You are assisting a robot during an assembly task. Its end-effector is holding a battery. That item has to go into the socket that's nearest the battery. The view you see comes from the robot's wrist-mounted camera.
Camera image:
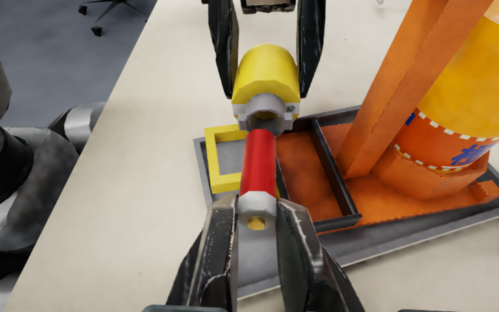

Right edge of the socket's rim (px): [282, 126]
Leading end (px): [260, 139]
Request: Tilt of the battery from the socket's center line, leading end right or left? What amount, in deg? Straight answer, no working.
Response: 0°
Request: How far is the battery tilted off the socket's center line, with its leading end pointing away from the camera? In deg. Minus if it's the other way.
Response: 5
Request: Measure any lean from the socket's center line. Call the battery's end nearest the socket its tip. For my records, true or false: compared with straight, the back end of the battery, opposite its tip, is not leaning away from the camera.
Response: True
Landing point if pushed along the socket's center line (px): [261, 132]
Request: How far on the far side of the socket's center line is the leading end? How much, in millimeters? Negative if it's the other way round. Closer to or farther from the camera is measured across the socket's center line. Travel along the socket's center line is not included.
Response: 5.0
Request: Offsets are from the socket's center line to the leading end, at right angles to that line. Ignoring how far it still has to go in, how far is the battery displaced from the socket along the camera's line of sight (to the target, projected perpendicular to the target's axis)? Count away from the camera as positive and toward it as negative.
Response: +5.0 mm
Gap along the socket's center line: 4.6 mm
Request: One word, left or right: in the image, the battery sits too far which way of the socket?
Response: left
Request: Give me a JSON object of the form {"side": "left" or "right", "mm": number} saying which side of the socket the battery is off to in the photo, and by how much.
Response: {"side": "left", "mm": 1.8}
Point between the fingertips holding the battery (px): [256, 202]
